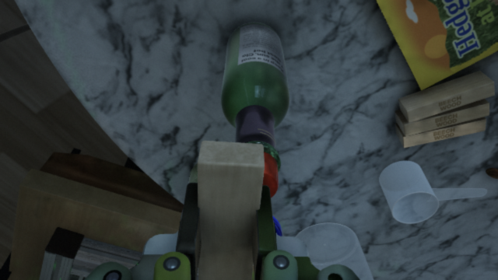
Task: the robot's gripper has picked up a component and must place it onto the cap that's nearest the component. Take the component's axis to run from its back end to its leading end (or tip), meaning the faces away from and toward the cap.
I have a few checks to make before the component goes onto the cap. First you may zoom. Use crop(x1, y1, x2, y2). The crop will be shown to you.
crop(140, 70, 330, 260)
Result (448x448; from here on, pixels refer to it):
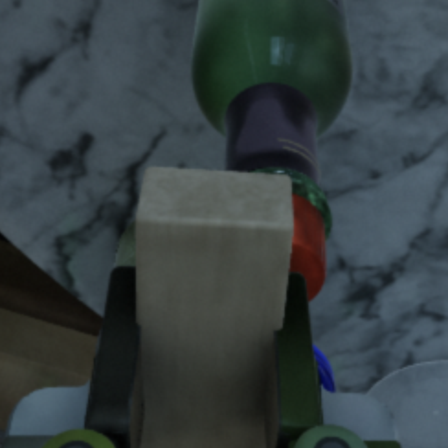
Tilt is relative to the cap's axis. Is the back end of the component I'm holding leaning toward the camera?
Yes.
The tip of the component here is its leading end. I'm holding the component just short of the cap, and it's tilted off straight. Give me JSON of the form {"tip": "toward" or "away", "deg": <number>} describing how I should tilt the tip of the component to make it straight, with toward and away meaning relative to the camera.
{"tip": "toward", "deg": 2.8}
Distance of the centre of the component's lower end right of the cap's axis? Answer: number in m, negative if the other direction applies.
-0.013
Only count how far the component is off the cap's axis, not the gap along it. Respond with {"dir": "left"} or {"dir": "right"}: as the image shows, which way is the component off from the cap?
{"dir": "left"}
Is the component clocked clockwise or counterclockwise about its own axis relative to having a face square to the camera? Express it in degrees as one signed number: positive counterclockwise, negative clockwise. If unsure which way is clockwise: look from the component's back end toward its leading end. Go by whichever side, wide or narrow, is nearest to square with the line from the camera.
-0.7
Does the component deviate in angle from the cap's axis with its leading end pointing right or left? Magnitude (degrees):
Left, 1.0°
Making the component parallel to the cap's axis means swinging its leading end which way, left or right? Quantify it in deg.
Right, 1.0°
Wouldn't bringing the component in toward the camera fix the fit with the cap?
No
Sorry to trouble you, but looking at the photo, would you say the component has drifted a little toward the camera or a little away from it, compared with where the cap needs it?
toward
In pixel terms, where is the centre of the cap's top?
(274, 277)
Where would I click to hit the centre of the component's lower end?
(210, 326)
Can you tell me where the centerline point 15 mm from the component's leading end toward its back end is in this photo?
(208, 385)
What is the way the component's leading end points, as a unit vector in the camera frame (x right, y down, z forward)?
[-0.02, -0.56, 0.83]
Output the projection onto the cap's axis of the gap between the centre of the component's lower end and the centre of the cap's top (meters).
0.022 m
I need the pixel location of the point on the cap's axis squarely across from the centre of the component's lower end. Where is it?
(275, 355)
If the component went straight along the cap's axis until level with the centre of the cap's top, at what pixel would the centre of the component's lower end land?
(214, 249)
